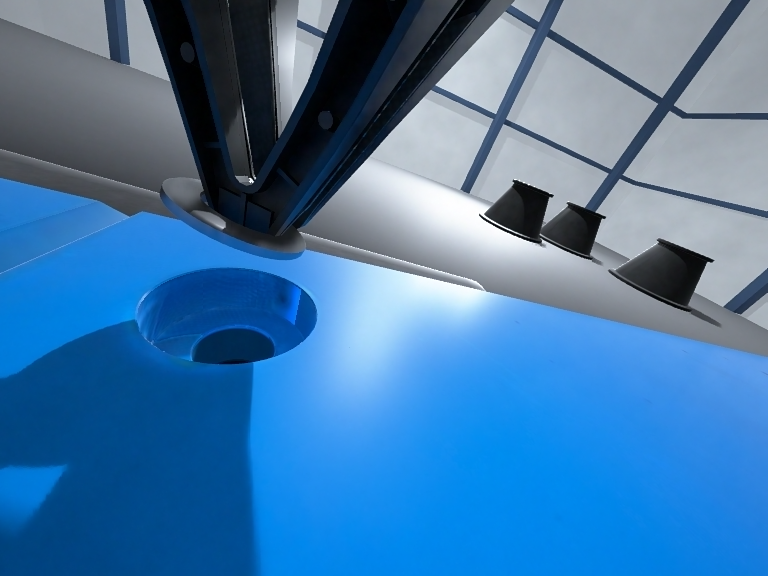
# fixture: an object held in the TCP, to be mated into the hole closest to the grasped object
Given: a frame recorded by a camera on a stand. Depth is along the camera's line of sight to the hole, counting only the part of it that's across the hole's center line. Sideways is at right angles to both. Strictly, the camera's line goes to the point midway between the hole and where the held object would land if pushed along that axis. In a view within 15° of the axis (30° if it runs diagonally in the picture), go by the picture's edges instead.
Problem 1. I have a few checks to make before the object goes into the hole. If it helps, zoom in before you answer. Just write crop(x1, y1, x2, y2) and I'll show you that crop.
crop(30, 60, 390, 420)
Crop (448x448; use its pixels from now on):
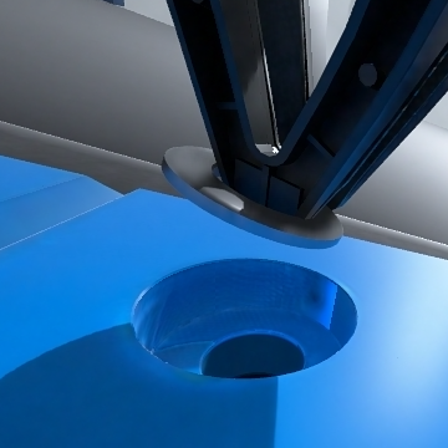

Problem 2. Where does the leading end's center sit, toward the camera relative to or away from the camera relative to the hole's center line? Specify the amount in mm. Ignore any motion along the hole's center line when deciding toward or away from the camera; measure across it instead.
Away, 2 mm

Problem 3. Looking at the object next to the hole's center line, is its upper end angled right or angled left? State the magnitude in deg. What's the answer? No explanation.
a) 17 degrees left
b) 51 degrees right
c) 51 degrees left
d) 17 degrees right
d

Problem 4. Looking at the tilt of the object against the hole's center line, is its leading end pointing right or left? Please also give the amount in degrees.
Left, 17 degrees

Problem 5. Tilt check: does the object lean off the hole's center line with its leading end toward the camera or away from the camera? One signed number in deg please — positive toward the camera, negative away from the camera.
2
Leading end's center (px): (262, 203)
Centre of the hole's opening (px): (260, 306)
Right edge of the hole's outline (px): (355, 308)
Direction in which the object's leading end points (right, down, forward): [-0.53, 0.80, 0.28]
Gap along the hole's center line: 22 mm
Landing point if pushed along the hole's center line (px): (255, 300)
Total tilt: 17 degrees
